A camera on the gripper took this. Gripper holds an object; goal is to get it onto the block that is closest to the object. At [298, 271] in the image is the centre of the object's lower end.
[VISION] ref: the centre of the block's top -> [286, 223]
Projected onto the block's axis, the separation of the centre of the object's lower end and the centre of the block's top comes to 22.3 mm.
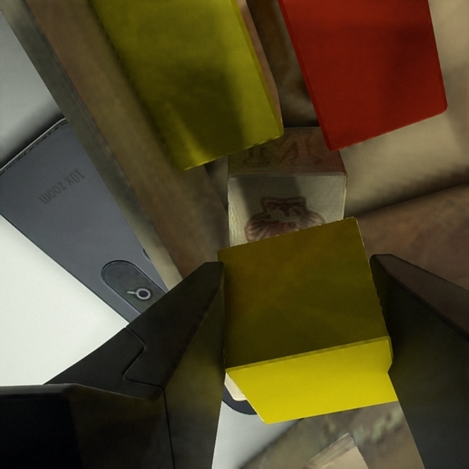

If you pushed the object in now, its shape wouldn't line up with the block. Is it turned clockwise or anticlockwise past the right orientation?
It's turned anticlockwise past it.

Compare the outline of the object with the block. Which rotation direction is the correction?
Clockwise

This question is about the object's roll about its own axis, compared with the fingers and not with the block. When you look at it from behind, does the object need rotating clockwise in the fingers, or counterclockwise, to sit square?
clockwise

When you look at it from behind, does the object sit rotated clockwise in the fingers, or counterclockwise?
counterclockwise

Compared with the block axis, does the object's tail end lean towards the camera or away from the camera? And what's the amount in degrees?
15° away

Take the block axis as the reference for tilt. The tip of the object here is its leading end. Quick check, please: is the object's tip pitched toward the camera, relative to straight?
Yes

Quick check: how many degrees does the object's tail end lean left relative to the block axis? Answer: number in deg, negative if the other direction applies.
-2

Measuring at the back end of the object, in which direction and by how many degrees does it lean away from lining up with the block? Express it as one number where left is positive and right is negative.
-2°

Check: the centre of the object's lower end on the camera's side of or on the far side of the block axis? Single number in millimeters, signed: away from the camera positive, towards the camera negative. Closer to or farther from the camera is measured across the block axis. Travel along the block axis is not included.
-2.5

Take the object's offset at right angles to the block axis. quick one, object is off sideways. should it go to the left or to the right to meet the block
to the left

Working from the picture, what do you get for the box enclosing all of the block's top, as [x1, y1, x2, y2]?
[226, 172, 349, 268]

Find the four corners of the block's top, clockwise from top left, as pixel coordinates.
[226, 175], [349, 172], [339, 266], [230, 268]

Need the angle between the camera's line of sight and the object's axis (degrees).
55

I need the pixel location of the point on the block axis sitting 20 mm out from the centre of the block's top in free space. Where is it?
[292, 273]

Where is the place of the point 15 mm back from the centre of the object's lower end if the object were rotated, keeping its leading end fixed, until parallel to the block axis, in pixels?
[305, 319]

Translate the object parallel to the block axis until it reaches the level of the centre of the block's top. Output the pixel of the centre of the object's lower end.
[290, 215]

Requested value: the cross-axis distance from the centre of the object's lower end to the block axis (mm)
2.9
